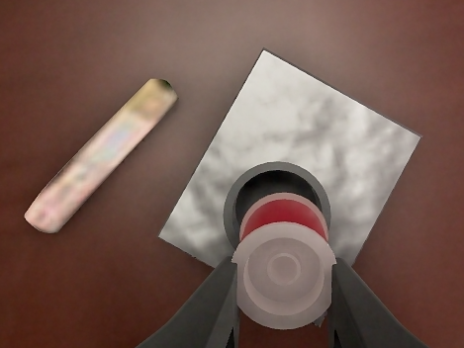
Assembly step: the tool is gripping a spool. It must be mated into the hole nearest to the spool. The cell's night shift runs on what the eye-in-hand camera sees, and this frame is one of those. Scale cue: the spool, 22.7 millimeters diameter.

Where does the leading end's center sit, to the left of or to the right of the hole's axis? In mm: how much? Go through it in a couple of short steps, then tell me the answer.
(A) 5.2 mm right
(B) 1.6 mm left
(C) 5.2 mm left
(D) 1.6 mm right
Leading end at (283, 234), hole at (277, 215)
Gap along the axis ≈ 8.1 mm
Pushed straight in, it lands at (282, 229)
Its miss has a component of 5.7 px to the right
Scale that way ≈ 3.64 px/mm
Offset = 5.7 / 3.64 = 1.6 mm
Answer: D
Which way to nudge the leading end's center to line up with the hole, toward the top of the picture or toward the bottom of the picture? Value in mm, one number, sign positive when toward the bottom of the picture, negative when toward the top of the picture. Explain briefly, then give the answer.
Leading end at (283, 234), hole at (277, 215)
Gap along the axis ≈ 8.1 mm
Pushed straight in, it lands at (282, 229)
Its miss has a component of 14.4 px toward the bottom of the picture
Scale that way ≈ 3.67 px/mm
Offset = 14.4 / 3.67 = 3.9 mm
Answer: -3.9
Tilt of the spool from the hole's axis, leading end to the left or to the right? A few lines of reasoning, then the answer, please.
Leading end at (283, 234)
20 mm back along its center line: (283, 263)
If it were straight, that would be at (287, 250)
The difference has a component of 3.1 px to the left
At about 4.54 px/mm, that's 3.1 / 4.54 = 0.7 mm
Its rear end leans asin(0.7 / 20) = 2° that way, so its leading end points to the right
Answer: right
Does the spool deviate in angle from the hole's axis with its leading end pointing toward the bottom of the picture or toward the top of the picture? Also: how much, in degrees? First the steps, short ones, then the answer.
Leading end at (283, 234)
20 mm back along its center line: (283, 263)
If it were straight, that would be at (287, 250)
The difference has a component of 13.4 px toward the bottom of the picture
At about 4.6 px/mm, that's 13.4 / 4.6 = 2.9 mm
Its rear end leans asin(2.9 / 20) = 8° that way, so its leading end points toward the top of the picture
Answer: 8° up
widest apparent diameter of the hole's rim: 91 px
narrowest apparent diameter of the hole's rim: 90 px
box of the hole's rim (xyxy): [232, 170, 322, 261]
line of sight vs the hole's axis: 8°
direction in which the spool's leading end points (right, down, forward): [0.01, -0.10, 1.00]
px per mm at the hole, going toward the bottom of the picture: 3.7
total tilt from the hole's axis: 9°
